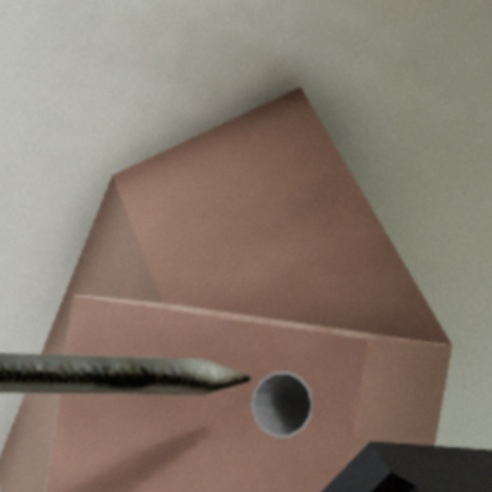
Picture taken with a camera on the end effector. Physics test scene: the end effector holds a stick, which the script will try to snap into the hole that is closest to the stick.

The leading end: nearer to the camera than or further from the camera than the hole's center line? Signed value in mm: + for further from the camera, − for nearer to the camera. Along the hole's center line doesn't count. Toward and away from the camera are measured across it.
-0.3
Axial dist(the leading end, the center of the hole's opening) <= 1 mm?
No
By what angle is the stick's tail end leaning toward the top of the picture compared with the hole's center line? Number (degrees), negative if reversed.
0
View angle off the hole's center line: 29°
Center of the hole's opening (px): (281, 404)
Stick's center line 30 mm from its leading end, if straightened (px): (113, 373)
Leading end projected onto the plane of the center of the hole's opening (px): (284, 379)
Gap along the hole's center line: 9.3 mm
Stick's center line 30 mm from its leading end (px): (71, 374)
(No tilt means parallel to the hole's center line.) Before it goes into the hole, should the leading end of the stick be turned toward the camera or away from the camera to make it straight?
away
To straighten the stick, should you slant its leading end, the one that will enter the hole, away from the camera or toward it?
away
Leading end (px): (248, 378)
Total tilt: 12°
